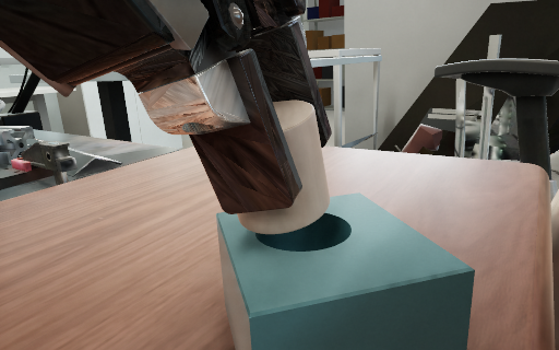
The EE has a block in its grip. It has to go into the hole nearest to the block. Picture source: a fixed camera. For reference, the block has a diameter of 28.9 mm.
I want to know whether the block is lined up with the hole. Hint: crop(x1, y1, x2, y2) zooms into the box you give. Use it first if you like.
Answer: crop(170, 140, 380, 350)
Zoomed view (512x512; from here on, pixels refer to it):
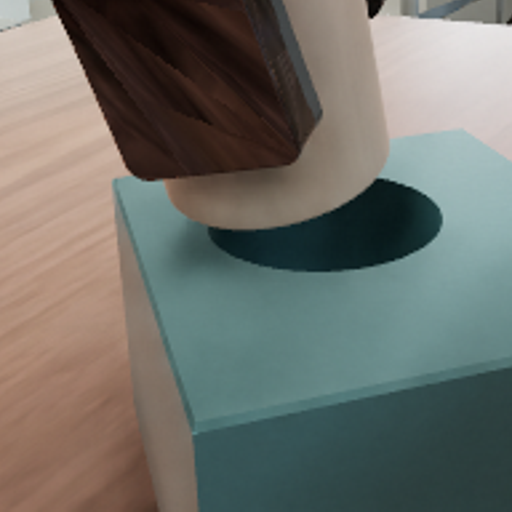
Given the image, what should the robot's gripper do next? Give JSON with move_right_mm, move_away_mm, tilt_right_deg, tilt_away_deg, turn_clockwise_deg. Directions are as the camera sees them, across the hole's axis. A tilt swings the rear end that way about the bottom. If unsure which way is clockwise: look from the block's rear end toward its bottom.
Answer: {"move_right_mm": 5.6, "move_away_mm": 1.3, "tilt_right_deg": 9, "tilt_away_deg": 11, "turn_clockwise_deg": 0}
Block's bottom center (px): [277, 162]
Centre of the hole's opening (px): [323, 217]
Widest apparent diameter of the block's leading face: 228 px
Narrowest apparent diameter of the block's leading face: 118 px
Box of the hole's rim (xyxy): [206, 173, 441, 271]
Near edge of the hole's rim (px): [328, 272]
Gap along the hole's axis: 8.3 mm
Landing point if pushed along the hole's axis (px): [280, 222]
